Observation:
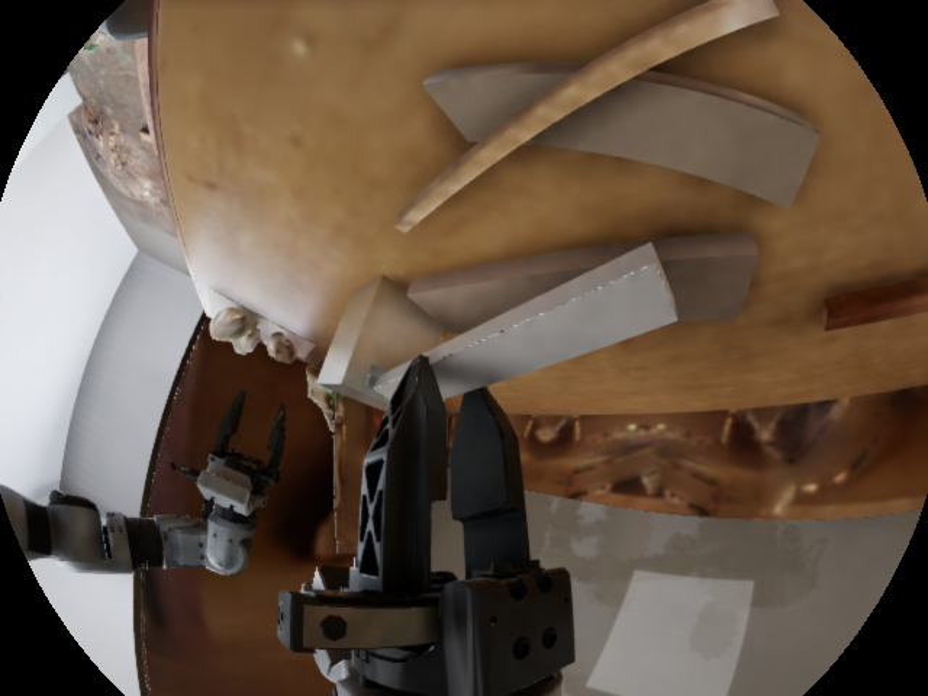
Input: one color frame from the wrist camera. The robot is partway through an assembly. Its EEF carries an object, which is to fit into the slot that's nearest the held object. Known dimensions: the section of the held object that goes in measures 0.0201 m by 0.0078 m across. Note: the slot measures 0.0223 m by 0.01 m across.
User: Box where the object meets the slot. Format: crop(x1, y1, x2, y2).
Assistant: crop(330, 300, 500, 470)
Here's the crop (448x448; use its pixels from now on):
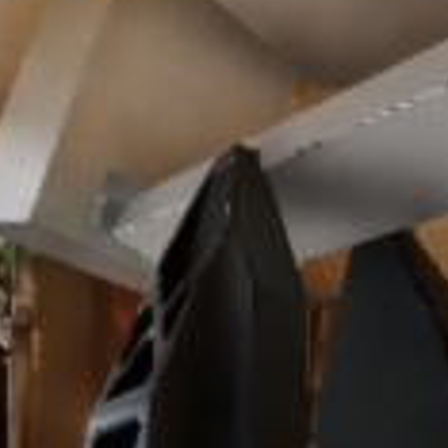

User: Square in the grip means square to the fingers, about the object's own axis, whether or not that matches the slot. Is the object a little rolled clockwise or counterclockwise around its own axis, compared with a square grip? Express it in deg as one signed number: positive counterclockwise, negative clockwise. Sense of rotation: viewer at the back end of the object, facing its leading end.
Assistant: -14

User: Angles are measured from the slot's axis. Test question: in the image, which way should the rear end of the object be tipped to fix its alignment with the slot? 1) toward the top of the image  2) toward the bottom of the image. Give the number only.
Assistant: 2

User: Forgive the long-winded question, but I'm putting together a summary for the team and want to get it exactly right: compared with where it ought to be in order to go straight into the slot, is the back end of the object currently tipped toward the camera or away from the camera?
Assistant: Toward

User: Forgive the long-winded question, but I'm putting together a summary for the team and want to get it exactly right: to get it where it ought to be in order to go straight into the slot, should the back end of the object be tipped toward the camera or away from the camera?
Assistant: Away

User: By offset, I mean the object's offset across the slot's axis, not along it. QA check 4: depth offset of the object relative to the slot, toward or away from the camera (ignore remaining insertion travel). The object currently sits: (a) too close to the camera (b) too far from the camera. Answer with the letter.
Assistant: b

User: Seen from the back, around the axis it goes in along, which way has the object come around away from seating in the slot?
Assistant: Clockwise

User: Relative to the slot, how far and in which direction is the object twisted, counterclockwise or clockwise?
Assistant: It's twisted 11° clockwise.

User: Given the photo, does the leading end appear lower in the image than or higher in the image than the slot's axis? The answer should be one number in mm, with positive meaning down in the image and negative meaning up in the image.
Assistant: 5.1

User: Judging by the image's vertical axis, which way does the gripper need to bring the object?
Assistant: Up
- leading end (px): [163, 246]
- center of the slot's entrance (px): [150, 218]
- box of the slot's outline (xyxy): [90, 169, 205, 263]
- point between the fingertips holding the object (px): [307, 177]
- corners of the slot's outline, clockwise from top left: [108, 169], [205, 214], [189, 263], [90, 221]
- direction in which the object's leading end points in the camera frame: [-0.63, 0.28, 0.72]
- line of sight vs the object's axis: 30°
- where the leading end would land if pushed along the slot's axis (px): [158, 246]
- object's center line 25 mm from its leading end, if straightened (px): [244, 249]
